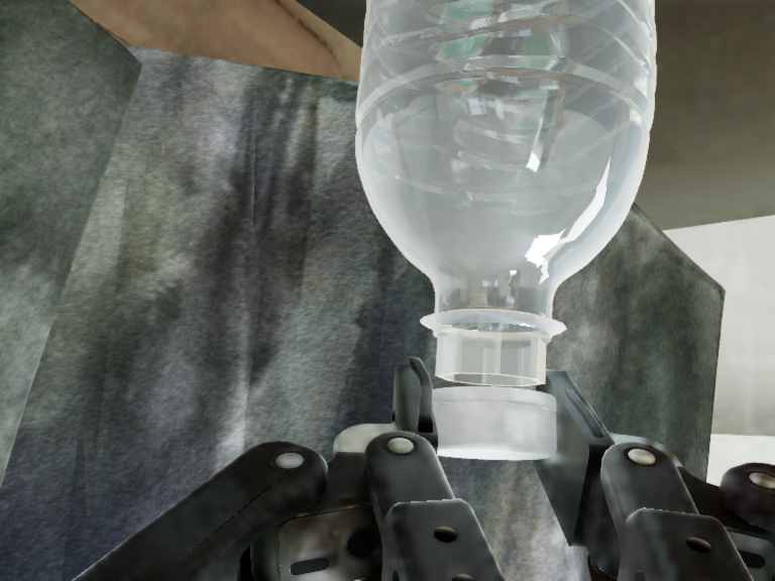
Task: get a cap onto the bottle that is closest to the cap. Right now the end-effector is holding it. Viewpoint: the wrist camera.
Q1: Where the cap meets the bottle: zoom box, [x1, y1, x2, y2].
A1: [400, 340, 580, 520]
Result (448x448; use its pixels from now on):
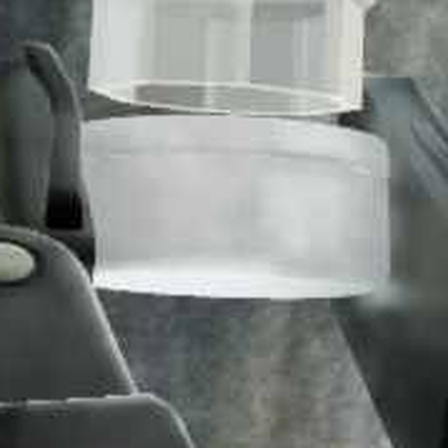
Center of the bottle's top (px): (225, 99)
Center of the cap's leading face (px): (218, 142)
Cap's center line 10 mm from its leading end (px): (217, 259)
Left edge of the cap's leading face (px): (53, 137)
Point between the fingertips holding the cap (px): (190, 162)
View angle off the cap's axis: 81°
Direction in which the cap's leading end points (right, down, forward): [0.05, -0.96, 0.29]
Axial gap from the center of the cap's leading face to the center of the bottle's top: 3 mm
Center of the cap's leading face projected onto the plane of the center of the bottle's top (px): (220, 101)
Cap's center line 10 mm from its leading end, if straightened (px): (213, 259)
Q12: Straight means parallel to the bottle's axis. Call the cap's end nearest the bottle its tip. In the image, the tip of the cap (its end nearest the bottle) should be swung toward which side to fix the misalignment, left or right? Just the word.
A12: right
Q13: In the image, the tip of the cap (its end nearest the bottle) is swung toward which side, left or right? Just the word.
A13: left
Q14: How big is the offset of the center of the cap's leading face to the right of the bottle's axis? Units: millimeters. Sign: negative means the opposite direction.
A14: 0
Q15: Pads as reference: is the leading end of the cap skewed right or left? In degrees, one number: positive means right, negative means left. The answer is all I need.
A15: 1
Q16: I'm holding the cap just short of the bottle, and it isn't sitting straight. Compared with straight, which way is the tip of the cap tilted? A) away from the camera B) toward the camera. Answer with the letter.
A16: A
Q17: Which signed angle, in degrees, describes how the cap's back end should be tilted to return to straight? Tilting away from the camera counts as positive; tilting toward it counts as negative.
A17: +3°
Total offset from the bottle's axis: 2 mm
